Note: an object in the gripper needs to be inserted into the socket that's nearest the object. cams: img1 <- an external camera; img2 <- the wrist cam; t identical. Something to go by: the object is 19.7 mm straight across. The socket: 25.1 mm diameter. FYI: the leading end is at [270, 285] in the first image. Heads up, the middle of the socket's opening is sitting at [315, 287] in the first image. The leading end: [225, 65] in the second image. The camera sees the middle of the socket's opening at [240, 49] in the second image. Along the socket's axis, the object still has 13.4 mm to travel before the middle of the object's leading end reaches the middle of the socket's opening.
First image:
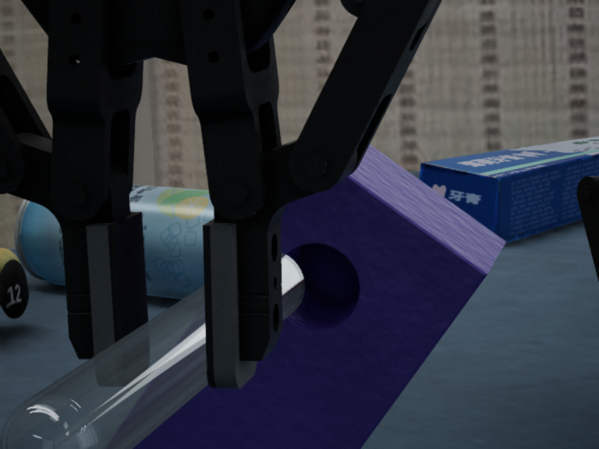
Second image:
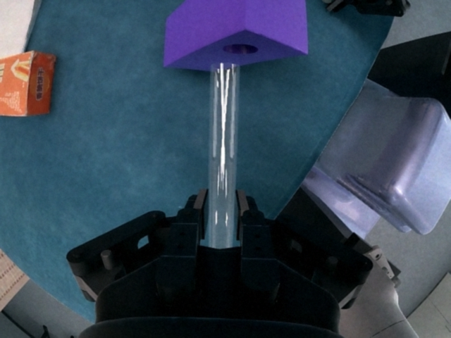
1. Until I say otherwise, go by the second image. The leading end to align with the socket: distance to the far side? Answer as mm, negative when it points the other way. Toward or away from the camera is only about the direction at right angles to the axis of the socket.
3
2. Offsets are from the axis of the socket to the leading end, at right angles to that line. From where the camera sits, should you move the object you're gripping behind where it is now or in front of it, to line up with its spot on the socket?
Behind
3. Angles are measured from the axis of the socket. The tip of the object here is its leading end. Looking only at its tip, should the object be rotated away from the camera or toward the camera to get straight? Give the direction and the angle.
Toward the camera, 2°
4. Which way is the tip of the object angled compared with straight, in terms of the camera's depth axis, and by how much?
Away from the camera, 2°
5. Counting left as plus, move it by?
-10 mm
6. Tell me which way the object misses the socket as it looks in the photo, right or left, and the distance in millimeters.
Left, 10 millimeters
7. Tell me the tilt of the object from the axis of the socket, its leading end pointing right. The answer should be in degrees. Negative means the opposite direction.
0
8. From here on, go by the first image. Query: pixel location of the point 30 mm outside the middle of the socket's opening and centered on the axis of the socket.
[294, 308]
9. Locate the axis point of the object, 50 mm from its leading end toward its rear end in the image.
[227, 316]
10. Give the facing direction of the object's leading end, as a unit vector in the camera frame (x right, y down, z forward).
[0.20, -0.13, 0.97]
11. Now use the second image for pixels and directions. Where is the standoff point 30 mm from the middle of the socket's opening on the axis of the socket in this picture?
[239, 90]
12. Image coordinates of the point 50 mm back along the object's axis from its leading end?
[223, 138]
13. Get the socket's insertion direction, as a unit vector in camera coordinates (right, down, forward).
[0.02, -0.96, -0.27]
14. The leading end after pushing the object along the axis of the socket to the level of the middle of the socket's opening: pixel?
[225, 47]
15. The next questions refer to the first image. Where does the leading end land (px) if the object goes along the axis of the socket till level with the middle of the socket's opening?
[280, 276]
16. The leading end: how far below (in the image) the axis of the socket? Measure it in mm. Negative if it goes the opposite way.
-3
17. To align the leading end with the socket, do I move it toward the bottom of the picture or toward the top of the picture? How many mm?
down, 3 mm
